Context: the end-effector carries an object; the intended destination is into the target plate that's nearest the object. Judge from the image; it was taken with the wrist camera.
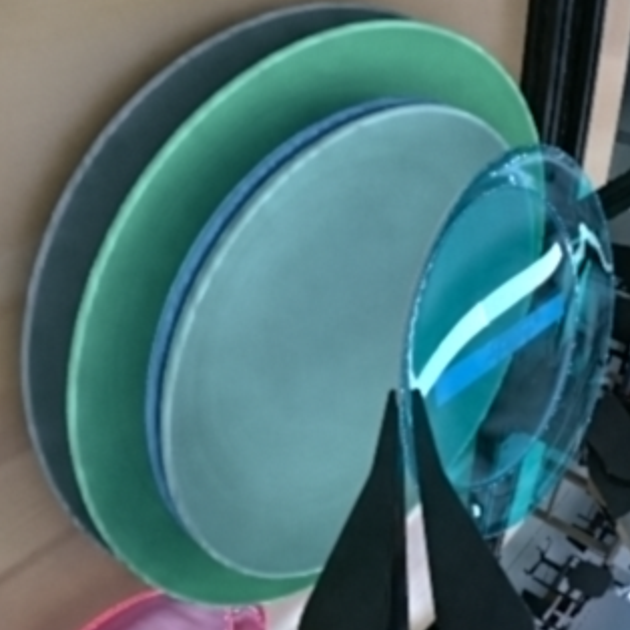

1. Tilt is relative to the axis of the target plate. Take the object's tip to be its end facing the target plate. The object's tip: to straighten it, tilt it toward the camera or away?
Toward, by 10.5°.
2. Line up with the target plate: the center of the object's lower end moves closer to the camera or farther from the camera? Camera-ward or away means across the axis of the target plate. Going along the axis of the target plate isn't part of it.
Closer
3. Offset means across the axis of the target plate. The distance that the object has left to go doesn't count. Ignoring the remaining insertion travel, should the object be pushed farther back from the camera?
No.
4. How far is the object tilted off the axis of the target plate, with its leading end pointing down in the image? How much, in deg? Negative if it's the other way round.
11.1
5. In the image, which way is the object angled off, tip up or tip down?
Tip down
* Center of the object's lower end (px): (508, 341)
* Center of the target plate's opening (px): (398, 367)
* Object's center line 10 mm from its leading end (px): (530, 346)
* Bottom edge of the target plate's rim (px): (297, 568)
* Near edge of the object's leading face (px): (413, 288)
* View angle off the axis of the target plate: 58.9 degrees
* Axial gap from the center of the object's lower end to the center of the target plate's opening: 26.3 mm
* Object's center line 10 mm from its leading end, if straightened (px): (529, 351)
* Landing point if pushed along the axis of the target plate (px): (457, 317)
